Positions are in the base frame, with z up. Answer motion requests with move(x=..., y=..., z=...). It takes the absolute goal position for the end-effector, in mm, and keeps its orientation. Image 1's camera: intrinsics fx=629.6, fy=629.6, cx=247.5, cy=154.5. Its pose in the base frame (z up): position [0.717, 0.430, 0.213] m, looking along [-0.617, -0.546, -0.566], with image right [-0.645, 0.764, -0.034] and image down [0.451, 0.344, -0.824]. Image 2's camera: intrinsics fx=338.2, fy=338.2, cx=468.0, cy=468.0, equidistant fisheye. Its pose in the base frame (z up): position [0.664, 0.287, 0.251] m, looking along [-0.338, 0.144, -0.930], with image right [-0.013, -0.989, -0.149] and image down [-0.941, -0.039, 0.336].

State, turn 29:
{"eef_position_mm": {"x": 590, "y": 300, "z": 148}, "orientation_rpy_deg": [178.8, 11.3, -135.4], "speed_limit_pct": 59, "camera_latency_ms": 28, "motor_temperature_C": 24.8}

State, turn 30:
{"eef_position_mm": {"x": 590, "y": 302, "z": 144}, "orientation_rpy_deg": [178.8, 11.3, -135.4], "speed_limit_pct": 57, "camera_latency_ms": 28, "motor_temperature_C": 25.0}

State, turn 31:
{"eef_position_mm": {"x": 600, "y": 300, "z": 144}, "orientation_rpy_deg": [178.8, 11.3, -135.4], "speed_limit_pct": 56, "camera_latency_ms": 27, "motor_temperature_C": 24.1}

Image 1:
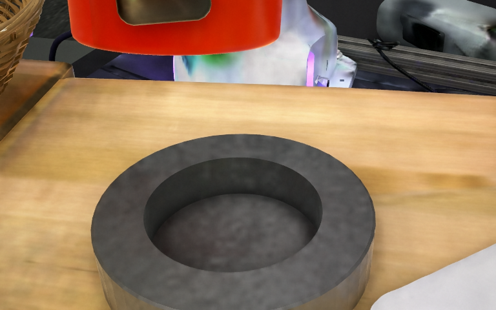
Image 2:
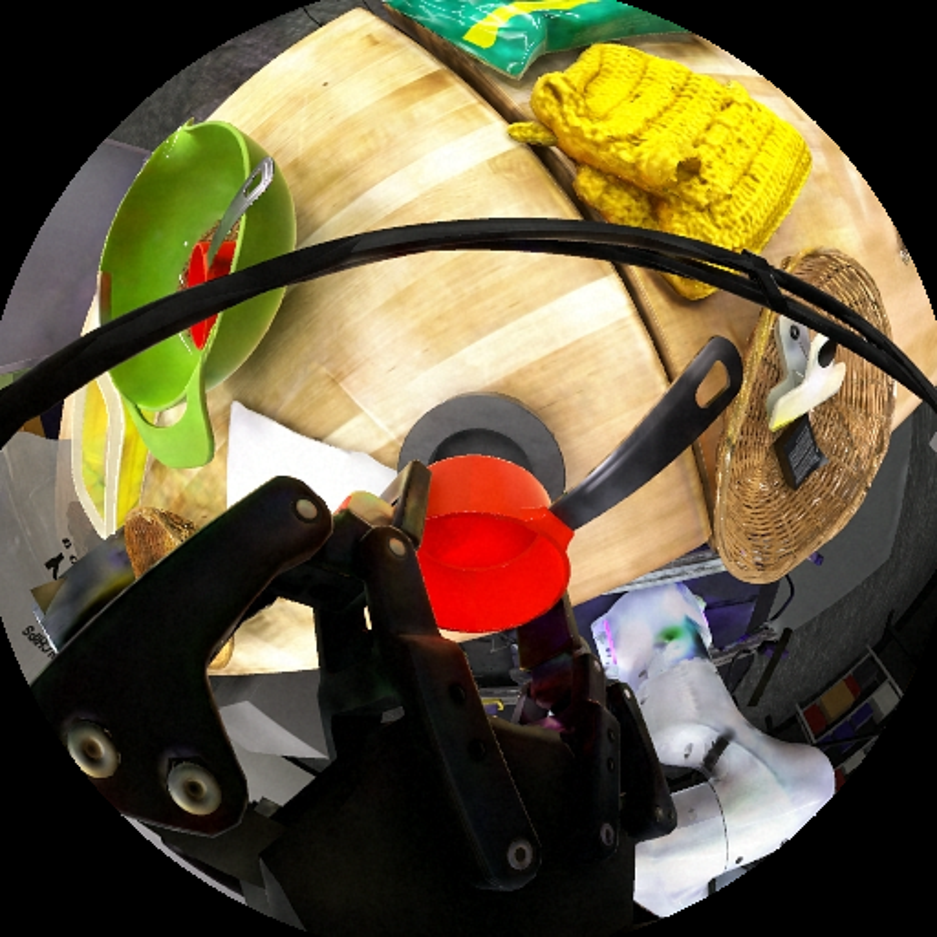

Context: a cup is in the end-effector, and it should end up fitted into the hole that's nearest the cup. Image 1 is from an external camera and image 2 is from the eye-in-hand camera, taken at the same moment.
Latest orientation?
[178.8, 11.3, -135.4]
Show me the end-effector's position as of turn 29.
{"x": 590, "y": 300, "z": 148}
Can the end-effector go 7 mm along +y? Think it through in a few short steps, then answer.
Now at {"x": 600, "y": 300, "z": 144}
Move by {"x": 0, "y": 7, "z": 0}
x: 600 + 0 = 600
y: 300 + 7 = 307
z: 144 + 0 = 144
So: move(x=600, y=307, z=144)
